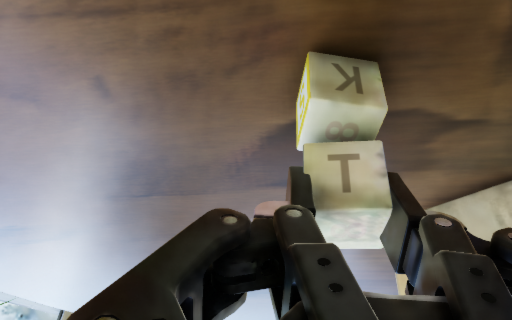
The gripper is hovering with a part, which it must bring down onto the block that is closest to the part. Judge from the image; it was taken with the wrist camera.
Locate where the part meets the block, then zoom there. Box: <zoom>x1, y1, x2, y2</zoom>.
<zoom>190, 50, 420, 280</zoom>
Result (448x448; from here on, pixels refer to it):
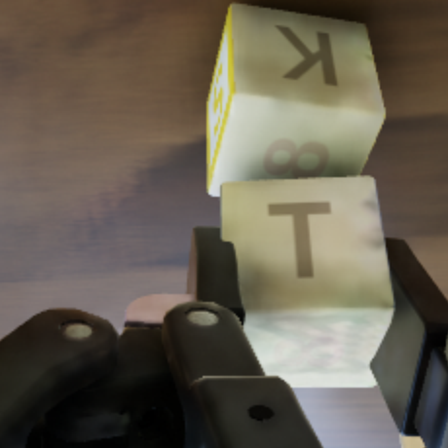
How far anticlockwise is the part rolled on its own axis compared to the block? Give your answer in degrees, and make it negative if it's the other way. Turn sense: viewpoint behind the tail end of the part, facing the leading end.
13
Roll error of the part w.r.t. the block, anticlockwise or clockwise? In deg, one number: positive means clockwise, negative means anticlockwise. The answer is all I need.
-13
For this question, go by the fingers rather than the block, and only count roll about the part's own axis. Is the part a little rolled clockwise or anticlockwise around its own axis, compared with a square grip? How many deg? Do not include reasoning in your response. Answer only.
9° anticlockwise
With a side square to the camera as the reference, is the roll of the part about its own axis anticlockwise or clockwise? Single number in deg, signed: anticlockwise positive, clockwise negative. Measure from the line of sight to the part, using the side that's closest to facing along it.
-5
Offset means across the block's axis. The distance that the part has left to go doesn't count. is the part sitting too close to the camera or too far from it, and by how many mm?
too far from the camera, 16 mm
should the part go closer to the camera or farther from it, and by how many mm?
closer to the camera, 16 mm
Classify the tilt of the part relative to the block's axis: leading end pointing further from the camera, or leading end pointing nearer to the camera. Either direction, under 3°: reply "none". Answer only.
Nearer
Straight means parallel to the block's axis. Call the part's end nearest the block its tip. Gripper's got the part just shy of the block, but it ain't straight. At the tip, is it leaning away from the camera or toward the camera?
Toward
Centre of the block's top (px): [292, 158]
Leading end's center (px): [293, 223]
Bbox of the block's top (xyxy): [205, 92, 389, 217]
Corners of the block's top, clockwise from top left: [233, 92], [389, 112], [343, 217], [205, 199]
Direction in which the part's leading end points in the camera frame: [0.05, -0.78, 0.62]
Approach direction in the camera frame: [0.08, -0.74, 0.67]
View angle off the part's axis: 52°
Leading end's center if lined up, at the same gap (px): [292, 168]
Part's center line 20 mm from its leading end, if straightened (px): [299, 300]
